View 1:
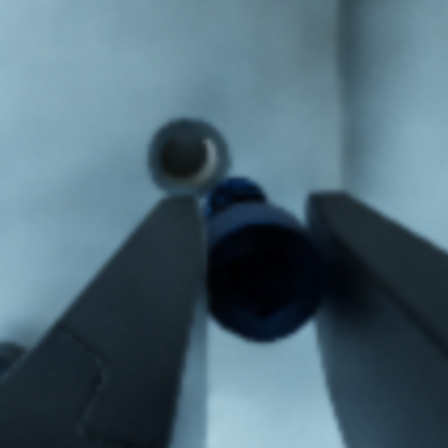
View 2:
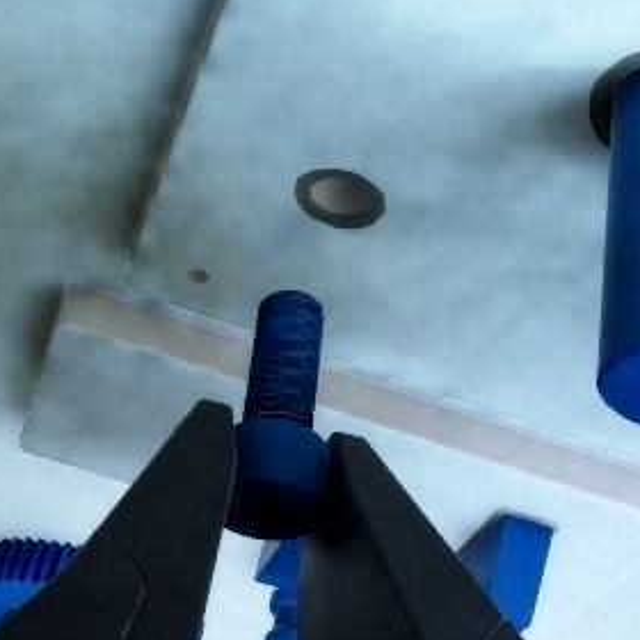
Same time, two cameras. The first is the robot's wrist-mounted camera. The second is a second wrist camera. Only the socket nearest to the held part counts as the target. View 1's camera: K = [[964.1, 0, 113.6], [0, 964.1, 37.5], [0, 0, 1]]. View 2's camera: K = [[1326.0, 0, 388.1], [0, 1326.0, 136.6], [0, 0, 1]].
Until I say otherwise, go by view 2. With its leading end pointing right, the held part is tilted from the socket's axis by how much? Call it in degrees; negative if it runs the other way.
-5
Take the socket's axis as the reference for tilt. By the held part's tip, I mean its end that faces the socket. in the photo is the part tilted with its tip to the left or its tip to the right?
left
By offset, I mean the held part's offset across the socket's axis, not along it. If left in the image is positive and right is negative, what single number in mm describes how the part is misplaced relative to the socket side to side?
+2.7 mm
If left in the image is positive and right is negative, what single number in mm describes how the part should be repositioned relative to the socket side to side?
-2.7 mm
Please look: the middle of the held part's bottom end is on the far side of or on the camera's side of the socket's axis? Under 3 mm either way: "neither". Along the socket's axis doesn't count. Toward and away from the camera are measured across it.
Camera's side
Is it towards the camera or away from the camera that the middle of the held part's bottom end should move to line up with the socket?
Away
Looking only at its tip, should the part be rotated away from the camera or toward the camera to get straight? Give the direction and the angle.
Toward the camera, 5°
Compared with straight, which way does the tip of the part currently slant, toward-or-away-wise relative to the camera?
Away from the camera
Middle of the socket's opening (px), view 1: x=188, y=159
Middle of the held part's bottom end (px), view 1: x=236, y=206
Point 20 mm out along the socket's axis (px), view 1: x=207, y=178
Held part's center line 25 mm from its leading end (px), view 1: x=259, y=272
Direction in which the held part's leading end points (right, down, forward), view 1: [0.03, -0.10, 0.99]
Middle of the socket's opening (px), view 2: x=339, y=199
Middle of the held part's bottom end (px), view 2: x=291, y=311
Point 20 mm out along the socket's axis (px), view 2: x=312, y=316
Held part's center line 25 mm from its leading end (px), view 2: x=269, y=486
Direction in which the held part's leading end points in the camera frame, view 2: [0.05, -0.68, 0.73]
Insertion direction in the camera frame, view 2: [0.15, -0.73, 0.67]
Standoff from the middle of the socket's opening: 22.6 mm
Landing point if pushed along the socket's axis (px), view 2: x=325, y=176
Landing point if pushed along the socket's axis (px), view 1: x=210, y=181
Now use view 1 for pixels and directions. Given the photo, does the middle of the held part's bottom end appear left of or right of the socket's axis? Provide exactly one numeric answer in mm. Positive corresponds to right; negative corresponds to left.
3.4
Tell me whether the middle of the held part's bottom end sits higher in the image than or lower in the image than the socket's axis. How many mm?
Lower, 3.4 mm
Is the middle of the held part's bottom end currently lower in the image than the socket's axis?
Yes
